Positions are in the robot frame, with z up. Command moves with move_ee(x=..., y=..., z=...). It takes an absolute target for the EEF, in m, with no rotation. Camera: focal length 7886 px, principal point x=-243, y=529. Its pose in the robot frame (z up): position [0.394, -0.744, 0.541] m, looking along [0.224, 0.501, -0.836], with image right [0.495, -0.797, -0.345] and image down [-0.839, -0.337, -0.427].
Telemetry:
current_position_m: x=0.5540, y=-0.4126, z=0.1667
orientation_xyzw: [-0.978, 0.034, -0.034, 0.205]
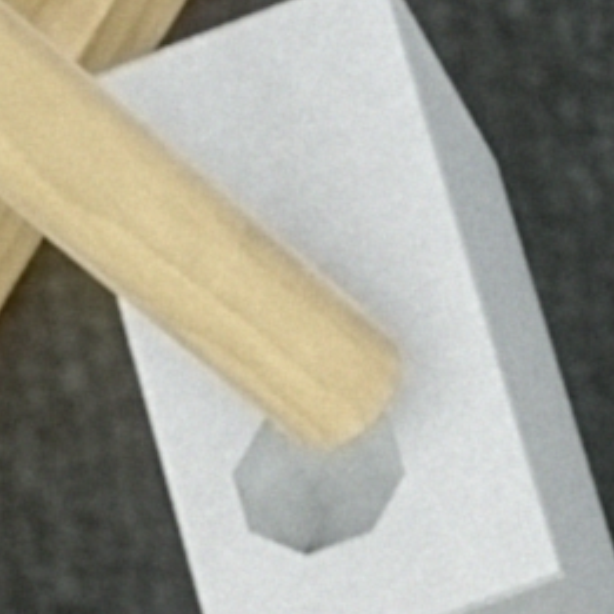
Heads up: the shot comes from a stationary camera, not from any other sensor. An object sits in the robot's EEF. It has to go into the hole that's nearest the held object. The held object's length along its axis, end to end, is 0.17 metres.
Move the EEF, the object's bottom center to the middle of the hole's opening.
move_ee(x=0.5499, y=-0.4092, z=0.1586)
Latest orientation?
[-0.978, 0.034, -0.034, 0.205]
